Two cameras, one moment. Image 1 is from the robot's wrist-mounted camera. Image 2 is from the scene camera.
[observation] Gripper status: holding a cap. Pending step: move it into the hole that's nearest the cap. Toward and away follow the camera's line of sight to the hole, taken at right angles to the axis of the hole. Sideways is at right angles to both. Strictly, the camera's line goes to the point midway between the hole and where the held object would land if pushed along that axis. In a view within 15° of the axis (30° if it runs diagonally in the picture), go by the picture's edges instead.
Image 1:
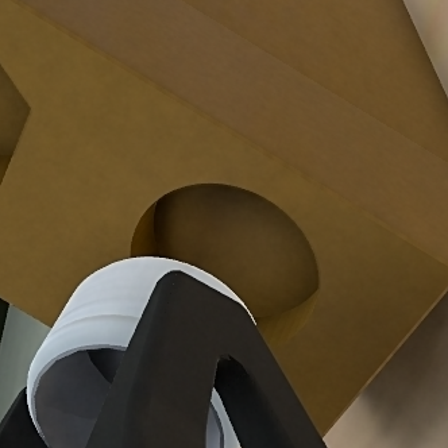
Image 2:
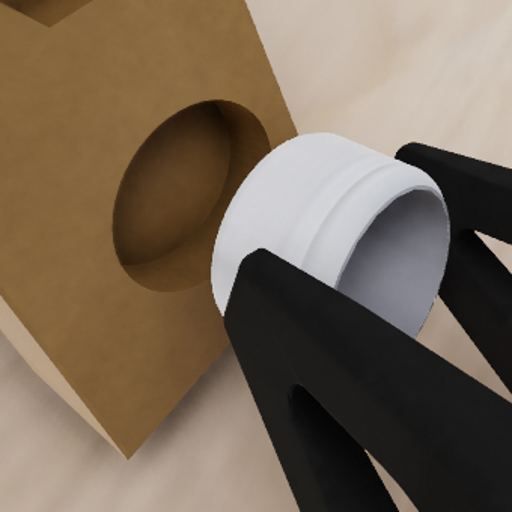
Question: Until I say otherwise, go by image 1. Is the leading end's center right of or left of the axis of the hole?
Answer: Left
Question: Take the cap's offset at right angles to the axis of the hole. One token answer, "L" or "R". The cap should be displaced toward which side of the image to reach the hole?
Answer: R
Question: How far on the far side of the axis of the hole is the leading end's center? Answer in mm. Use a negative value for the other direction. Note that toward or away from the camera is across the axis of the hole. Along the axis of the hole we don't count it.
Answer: 0
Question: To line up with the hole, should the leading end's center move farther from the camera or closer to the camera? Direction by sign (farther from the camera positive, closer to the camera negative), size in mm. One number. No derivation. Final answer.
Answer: 0
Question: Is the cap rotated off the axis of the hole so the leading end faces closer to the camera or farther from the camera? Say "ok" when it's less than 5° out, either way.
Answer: ok
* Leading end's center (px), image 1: (167, 337)
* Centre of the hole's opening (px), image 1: (222, 273)
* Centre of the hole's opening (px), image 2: (200, 194)
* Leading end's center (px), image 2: (286, 227)
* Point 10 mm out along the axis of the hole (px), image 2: (236, 212)
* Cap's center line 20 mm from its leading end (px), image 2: (384, 280)
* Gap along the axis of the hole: 24 mm
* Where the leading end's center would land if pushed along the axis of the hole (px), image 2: (195, 183)
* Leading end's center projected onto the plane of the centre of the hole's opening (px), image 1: (208, 265)
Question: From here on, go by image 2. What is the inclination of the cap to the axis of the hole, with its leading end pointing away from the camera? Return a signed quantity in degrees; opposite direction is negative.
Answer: -2.5
